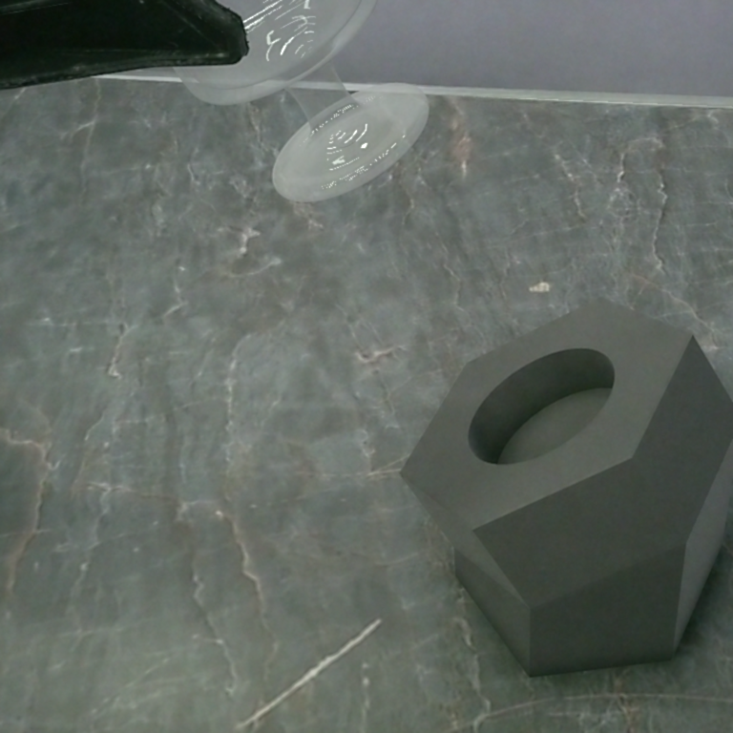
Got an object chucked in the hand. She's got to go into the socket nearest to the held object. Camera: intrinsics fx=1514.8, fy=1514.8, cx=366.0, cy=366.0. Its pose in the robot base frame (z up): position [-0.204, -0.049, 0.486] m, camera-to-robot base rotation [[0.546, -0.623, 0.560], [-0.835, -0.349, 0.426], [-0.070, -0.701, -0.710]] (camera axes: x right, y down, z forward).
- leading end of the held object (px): (353, 147)
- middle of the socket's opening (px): (539, 404)
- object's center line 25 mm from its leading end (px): (315, 85)
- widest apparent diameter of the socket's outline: 166 px
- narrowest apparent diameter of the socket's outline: 87 px
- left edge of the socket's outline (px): (471, 450)
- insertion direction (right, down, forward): [0.53, 0.72, 0.45]
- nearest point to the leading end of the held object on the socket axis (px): (360, 136)
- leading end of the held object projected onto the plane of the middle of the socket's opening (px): (535, 417)

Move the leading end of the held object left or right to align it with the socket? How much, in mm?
right, 3.9 mm

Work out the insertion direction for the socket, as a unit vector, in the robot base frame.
[0.09, -0.50, -0.86]

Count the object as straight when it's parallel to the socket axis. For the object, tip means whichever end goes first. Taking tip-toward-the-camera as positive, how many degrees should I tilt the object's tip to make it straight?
6 degrees

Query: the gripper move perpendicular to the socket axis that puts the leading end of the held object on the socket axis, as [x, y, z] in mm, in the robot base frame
[6.3, 1.4, -0.2]

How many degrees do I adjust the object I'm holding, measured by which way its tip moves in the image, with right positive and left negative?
2°

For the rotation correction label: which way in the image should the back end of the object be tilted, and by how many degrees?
Left, 2°

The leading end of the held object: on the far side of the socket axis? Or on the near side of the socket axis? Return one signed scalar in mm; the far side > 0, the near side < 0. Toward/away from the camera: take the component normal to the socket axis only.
-5.1

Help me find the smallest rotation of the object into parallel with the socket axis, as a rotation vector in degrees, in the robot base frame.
[-6, 1, -1]

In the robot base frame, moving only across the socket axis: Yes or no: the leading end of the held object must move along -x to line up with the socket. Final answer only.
no
